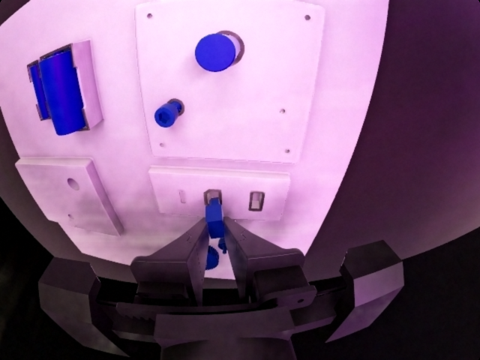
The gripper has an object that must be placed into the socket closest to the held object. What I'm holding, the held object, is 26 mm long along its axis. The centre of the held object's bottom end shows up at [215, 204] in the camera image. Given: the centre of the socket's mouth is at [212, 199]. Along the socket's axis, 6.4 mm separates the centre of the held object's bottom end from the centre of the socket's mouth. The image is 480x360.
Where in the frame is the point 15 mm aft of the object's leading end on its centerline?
[215, 218]
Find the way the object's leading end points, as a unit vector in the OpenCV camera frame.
[-0.12, -0.62, 0.78]
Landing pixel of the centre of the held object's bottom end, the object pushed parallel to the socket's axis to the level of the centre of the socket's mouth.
[216, 199]
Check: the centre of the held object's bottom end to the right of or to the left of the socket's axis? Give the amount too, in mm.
2.8 mm right
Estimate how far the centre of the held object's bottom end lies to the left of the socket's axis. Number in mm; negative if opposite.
-2.8
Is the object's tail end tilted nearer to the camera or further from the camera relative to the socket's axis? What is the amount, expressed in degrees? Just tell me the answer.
2° nearer
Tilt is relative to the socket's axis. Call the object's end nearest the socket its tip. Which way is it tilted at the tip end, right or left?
left
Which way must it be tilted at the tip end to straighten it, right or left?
right
